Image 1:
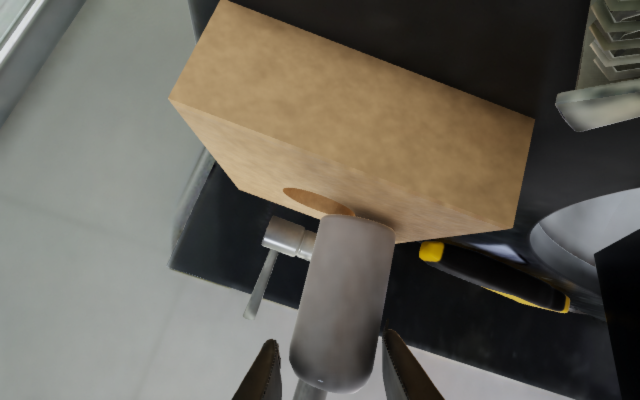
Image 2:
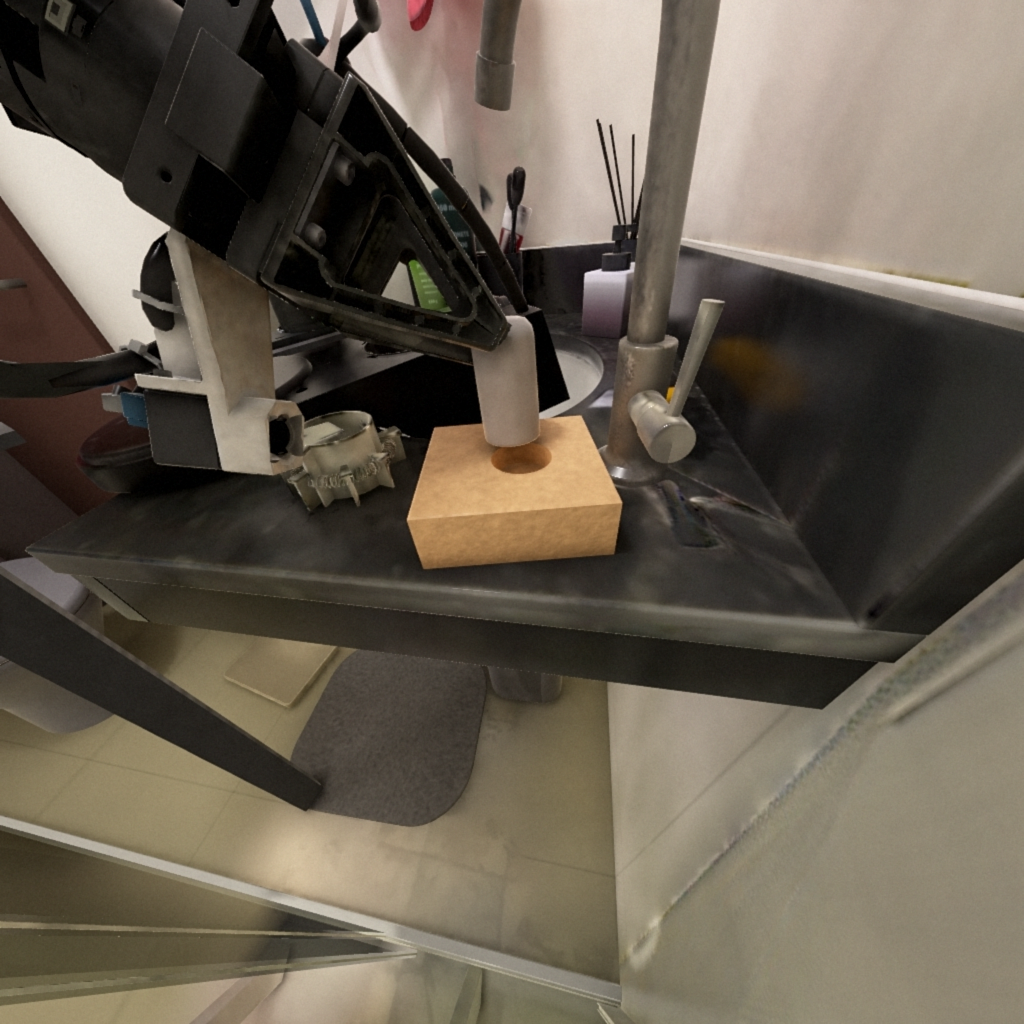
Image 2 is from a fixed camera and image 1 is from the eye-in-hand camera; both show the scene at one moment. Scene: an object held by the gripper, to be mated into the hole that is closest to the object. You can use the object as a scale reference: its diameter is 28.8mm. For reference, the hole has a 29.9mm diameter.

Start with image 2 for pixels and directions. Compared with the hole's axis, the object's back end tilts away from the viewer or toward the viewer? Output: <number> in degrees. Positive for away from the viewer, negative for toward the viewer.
6

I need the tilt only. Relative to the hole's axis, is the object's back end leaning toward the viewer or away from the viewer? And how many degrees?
Away, 6°

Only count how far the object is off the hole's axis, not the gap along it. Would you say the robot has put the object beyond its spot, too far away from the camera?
Yes

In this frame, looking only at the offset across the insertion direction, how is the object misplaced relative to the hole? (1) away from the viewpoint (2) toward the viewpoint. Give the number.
1

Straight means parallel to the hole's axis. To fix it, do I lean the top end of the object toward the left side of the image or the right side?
Right side

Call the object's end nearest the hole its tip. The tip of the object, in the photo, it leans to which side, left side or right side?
right
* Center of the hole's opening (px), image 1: (318, 203)
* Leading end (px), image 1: (358, 224)
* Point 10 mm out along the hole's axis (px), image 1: (309, 227)
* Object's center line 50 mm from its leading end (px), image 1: (328, 366)
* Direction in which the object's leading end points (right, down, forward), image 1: [0.24, -0.94, 0.24]
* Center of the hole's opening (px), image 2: (521, 457)
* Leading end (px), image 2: (512, 436)
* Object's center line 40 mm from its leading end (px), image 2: (503, 354)
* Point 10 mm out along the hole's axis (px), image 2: (520, 438)
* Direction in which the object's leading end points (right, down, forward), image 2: [0.11, 0.83, 0.55]
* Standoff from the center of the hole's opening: 3 mm
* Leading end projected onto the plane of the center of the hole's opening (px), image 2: (513, 441)
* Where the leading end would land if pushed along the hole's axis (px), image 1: (360, 217)

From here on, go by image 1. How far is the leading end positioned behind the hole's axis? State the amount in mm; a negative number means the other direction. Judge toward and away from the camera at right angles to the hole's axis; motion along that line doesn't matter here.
-2

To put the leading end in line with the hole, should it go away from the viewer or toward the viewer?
Away

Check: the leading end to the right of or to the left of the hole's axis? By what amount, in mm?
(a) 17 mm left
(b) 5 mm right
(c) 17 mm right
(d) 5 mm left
c

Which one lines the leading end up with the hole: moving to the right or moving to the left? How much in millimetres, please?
Left, 17 mm
